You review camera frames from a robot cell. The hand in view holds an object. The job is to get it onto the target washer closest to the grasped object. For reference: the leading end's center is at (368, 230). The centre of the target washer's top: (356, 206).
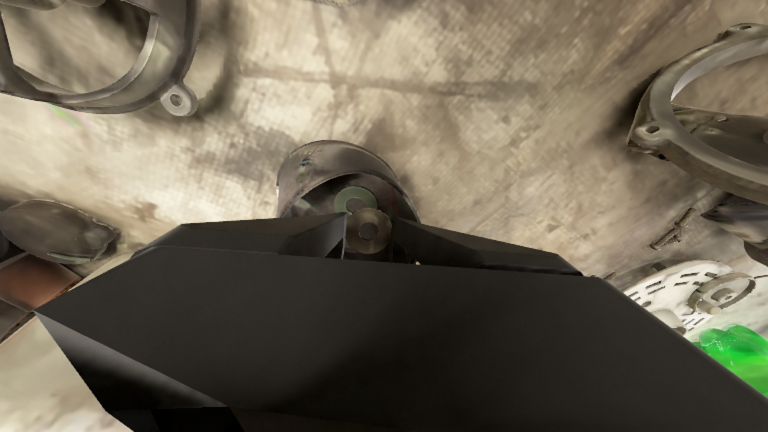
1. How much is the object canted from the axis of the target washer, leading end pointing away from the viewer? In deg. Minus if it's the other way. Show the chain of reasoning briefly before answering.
If it were straight, the object would be seen about 37° from end-on
It's seen about 18° from end-on
Its tail end leans 37 - 18 = 19° toward the viewer, so its leading end points away from the viewer
So: 19

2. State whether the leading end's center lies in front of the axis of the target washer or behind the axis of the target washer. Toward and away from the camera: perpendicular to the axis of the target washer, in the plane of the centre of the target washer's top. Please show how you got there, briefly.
Leading end at (368, 230), target washer at (356, 206)
Gap along the axis ≈ 26.6 mm
Pushed straight on, it lands at (368, 203)
Its miss has a component of 3.6 px toward the viewer
Scale that way ≈ 1.45 px/mm
Offset = 3.6 / 1.45 = 2.5 mm
So: In front

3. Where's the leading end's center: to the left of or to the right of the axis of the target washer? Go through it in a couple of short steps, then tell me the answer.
Leading end at (368, 230), target washer at (356, 206)
Gap along the axis ≈ 26.6 mm
Pushed straight on, it lands at (368, 203)
Its miss has a component of 12.0 px to the right
Scale that way ≈ 1.69 px/mm
Offset = 12.0 / 1.69 = 7.1 mm
So: Right
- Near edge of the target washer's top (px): (356, 186)
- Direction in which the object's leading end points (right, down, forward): [-0.08, -0.24, 0.97]
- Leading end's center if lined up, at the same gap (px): (354, 234)
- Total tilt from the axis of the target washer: 20°
